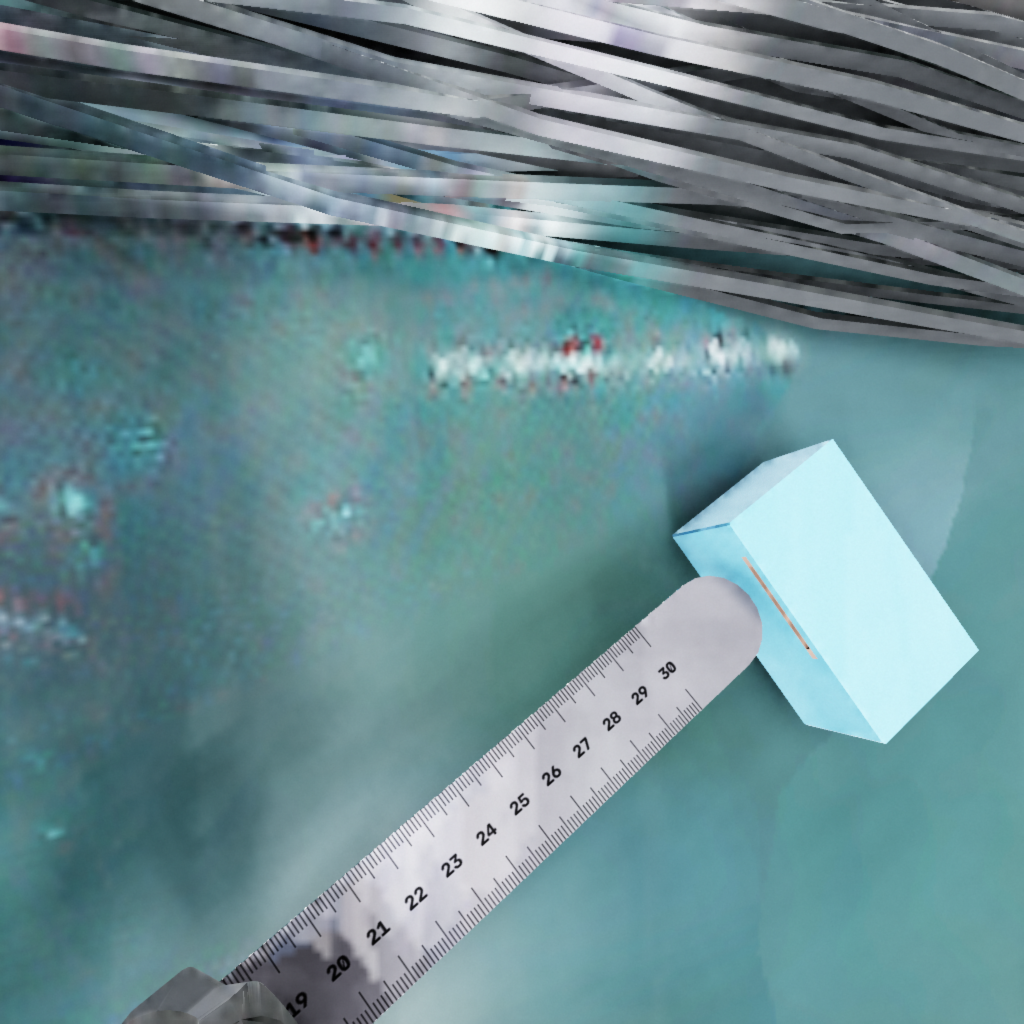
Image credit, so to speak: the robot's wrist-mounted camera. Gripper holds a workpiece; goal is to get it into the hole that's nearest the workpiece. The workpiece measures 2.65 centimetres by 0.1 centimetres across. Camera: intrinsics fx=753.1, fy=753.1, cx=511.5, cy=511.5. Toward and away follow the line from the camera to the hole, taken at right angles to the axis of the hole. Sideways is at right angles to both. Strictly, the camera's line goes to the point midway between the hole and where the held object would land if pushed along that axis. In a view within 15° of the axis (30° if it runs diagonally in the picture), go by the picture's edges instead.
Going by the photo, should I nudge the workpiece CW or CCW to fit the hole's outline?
Nudge it 11° CW.
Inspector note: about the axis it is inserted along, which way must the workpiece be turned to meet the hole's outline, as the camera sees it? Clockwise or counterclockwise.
clockwise
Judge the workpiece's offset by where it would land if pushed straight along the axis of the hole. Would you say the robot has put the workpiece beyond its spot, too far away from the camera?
Yes
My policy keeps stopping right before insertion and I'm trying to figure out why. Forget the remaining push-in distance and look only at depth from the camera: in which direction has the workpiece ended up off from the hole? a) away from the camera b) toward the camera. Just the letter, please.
a
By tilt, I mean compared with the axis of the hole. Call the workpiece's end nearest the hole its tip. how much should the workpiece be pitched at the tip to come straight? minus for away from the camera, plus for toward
+5°
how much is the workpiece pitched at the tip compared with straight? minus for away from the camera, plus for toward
-5°
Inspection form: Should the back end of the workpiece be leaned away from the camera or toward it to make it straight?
The back end should be leaned 5° away from the camera.
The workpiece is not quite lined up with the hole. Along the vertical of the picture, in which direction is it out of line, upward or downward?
Upward
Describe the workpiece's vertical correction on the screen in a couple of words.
Move it down
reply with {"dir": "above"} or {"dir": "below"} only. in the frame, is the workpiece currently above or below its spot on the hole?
{"dir": "above"}
